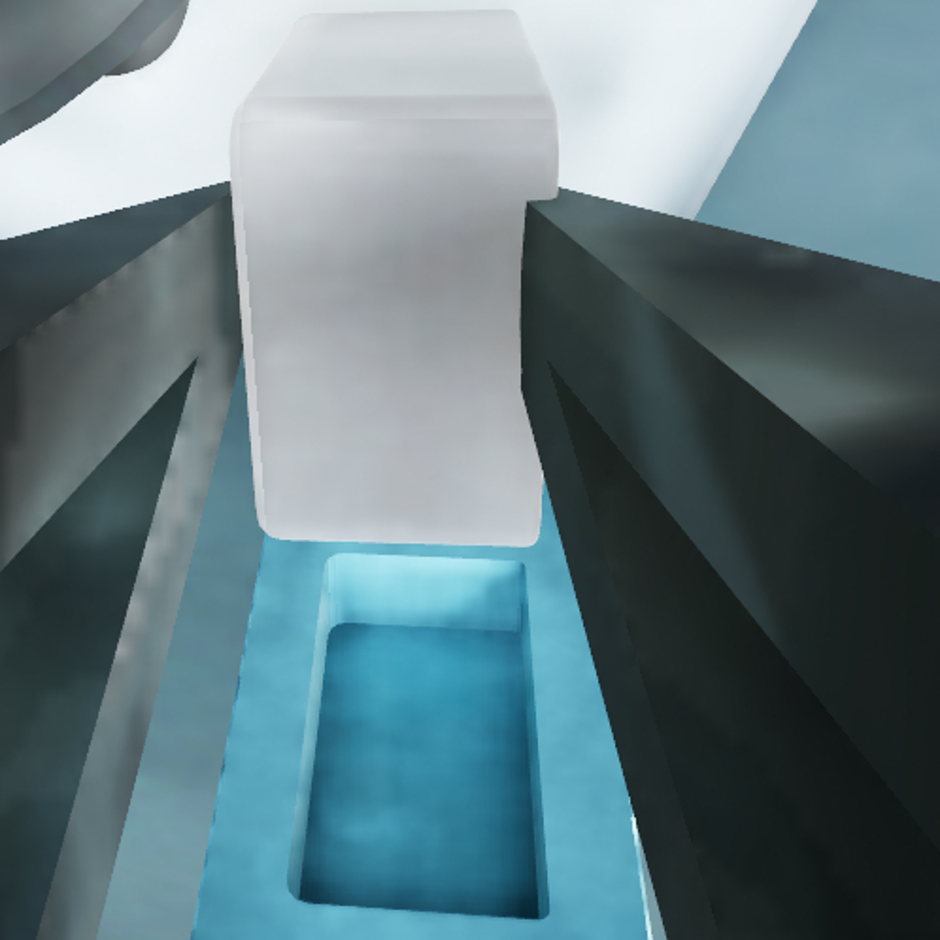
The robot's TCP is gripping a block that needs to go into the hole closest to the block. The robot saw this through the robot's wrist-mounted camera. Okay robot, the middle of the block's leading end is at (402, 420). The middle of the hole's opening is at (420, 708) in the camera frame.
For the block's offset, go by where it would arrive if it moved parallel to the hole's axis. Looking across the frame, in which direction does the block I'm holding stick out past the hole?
To the left.
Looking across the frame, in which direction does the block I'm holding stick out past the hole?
To the left.
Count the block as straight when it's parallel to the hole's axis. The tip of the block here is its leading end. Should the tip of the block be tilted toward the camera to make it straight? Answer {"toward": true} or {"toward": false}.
{"toward": false}
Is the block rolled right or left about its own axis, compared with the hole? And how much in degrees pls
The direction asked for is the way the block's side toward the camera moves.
right, 0.7°
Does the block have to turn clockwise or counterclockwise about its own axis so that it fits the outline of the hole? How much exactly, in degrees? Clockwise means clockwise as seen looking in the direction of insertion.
clockwise, 0.7°
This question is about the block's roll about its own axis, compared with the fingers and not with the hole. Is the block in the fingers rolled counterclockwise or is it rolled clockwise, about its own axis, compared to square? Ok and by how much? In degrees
clockwise, 0.6°
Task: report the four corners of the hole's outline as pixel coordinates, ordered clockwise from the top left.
(326, 552), (525, 560), (550, 920), (283, 902)
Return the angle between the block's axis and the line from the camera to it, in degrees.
57.7°
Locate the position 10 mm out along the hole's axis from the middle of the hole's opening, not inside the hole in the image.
(421, 641)
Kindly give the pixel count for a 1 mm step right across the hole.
9.4
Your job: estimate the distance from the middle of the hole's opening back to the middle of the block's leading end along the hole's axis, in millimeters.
38.3 mm
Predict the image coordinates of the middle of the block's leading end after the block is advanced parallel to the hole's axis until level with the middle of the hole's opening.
(404, 704)
